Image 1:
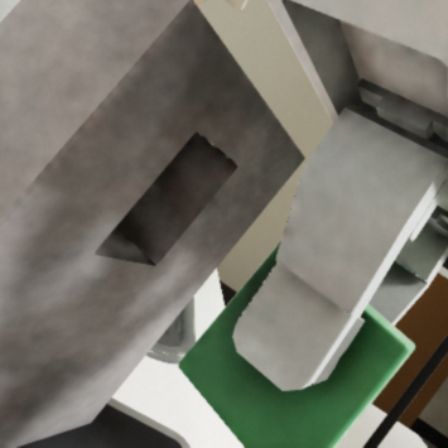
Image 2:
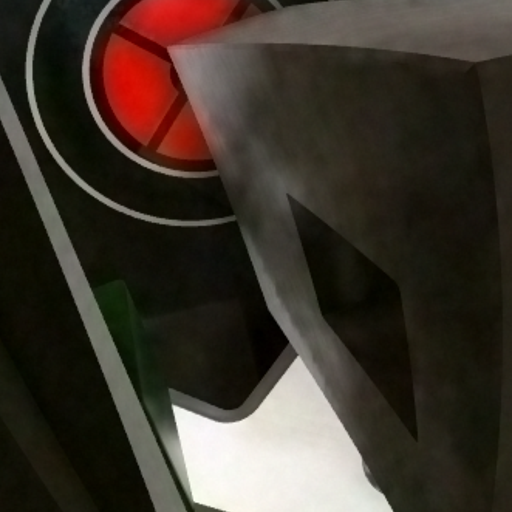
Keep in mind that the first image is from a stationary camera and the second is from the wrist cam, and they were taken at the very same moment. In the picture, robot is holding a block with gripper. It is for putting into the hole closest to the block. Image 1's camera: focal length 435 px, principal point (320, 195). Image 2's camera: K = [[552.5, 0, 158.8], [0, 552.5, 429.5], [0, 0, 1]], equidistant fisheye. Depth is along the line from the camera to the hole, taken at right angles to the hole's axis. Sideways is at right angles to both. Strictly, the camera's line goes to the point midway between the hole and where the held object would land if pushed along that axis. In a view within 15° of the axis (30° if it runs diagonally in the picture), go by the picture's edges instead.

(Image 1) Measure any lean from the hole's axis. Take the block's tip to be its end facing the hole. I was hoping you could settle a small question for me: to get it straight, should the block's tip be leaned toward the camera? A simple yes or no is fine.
Yes
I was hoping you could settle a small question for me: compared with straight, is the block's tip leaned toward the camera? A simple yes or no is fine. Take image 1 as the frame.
No
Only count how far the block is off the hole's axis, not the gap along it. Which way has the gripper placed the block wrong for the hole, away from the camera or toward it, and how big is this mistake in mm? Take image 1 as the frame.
Away from the camera, 6 mm.
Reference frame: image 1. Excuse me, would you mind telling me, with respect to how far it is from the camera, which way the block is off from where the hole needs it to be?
Too far from the camera
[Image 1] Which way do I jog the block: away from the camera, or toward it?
toward
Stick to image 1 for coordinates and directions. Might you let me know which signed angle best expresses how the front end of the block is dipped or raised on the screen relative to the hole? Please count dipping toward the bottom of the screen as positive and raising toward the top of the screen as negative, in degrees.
-2°
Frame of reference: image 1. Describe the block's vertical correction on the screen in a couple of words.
Move it up
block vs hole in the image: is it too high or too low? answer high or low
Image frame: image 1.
low
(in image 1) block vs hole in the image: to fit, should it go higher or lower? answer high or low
high
